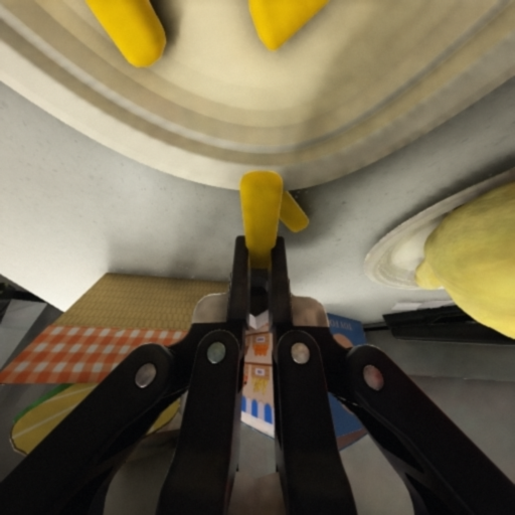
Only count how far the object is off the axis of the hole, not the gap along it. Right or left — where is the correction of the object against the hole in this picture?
Left
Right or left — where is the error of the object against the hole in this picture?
Right
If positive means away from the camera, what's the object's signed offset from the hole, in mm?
+8.0 mm
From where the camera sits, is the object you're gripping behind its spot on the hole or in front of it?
Behind
